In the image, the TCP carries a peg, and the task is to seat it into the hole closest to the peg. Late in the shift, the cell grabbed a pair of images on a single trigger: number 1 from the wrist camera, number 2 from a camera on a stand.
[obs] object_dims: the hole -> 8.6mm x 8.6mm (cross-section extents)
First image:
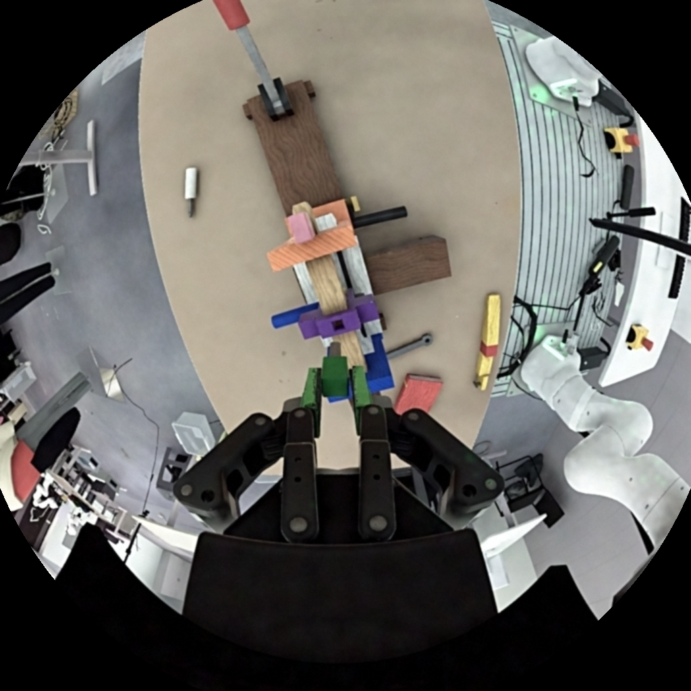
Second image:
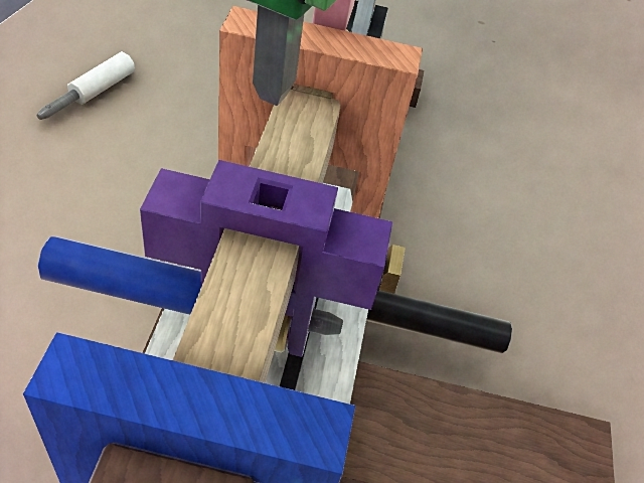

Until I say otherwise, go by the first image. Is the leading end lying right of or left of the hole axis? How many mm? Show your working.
Leading end at [335, 344], hole at [338, 325]
Gap along the axis ≈ 33.4 mm
Pushed straight in, it lands at [335, 325]
Its miss has a component of 2.4 px left
Scale that way ≈ 1.16 px/mm
Offset = 2.4 / 1.16 = 2.1 mm
=> Left, 2.1 mm
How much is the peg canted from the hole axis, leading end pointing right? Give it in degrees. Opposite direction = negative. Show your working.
Leading end at [335, 344]
50 mm back along its center line: [335, 386]
If it were straight, that would be at [334, 386]
The difference has a component of 0.6 px right
At about 1.71 px/mm, that's 0.6 / 1.71 = 0.4 mm
Its back end leans asin(0.4 / 50) = 0° that way
=> 0
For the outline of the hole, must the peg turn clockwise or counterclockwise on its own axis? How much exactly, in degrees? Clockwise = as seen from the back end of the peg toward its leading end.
Counterclockwise, 16°
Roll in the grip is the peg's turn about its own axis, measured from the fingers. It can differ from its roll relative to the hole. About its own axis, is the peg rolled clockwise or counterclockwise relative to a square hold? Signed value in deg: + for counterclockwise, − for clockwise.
1
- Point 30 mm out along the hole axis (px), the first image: [338, 342]
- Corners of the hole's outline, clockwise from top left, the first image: [331, 322], [342, 319], [345, 328], [334, 331]
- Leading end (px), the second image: [272, 97]
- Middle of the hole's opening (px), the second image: [271, 194]
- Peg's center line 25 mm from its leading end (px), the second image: [281, 8]
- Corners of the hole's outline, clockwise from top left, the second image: [259, 179], [290, 186], [283, 209], [250, 201]
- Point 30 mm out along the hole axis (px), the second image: [279, 111]
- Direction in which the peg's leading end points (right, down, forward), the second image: [-0.13, 0.64, 0.76]
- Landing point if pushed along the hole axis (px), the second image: [264, 190]
